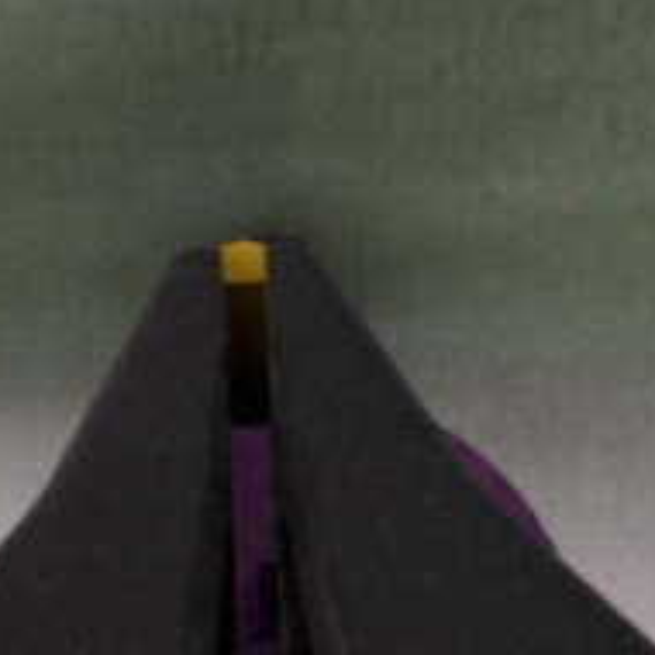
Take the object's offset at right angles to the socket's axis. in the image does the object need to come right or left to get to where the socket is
right
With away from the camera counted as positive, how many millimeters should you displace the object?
-5 mm
